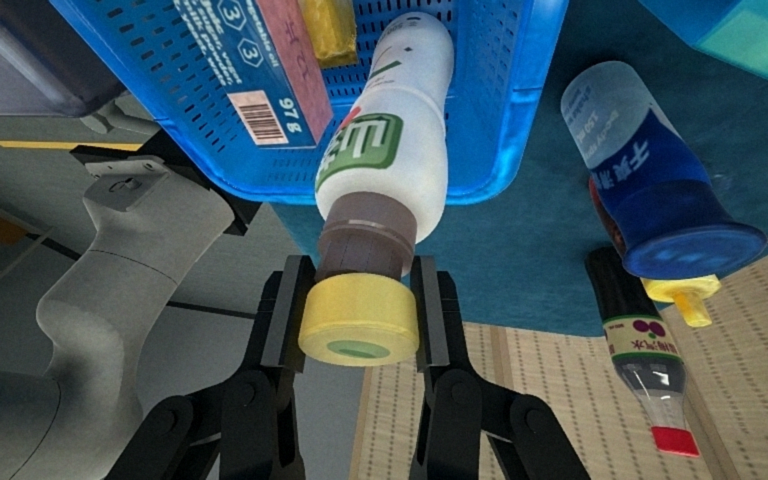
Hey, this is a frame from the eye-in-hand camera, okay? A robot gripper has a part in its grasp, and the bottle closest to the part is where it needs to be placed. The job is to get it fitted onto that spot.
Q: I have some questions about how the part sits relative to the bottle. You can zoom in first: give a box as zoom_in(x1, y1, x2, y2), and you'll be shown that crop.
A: zoom_in(240, 200, 440, 400)
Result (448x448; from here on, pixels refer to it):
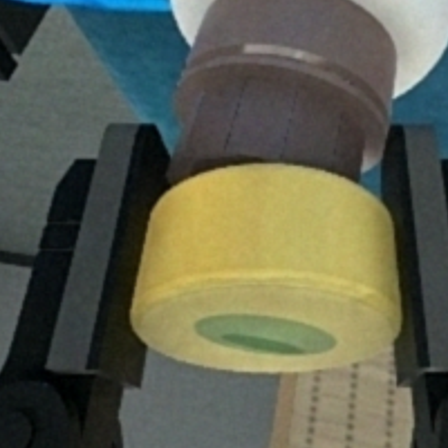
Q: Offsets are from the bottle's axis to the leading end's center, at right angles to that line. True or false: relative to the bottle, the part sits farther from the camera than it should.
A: False
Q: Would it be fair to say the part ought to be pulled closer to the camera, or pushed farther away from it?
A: pushed
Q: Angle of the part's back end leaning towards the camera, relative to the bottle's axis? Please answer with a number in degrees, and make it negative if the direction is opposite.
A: 8
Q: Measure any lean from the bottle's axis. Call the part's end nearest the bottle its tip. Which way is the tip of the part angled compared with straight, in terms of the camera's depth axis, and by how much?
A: Away from the camera, 8°
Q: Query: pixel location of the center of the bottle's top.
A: (260, 200)
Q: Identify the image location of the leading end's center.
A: (273, 226)
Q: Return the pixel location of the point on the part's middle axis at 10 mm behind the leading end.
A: (270, 284)
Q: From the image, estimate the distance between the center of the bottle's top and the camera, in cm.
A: 10.8 cm
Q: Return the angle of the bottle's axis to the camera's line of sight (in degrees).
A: 68
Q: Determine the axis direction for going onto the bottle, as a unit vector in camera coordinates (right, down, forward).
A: [0.17, -0.81, 0.56]
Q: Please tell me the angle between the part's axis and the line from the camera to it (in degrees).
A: 62
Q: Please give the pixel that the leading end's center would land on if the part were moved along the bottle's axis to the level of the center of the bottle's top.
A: (280, 197)
